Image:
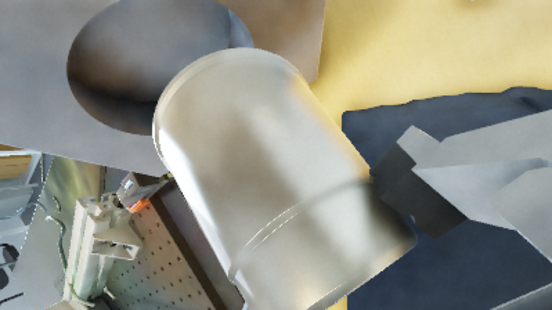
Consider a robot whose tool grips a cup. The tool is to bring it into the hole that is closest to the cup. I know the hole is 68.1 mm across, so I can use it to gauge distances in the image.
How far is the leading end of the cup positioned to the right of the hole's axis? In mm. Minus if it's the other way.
+9.8

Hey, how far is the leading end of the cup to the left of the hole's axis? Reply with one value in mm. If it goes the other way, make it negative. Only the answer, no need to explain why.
-9.8

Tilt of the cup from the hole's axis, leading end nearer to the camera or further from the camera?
Further

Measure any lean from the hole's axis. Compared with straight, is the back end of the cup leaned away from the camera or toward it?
Toward the camera

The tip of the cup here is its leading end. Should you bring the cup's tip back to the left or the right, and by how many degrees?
The left, 2°
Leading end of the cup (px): (246, 135)
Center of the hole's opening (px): (183, 83)
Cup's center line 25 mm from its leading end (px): (273, 176)
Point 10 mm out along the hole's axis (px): (197, 103)
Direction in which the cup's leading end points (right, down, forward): [-0.53, -0.74, 0.42]
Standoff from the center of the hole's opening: 32.1 mm
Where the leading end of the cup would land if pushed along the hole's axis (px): (204, 71)
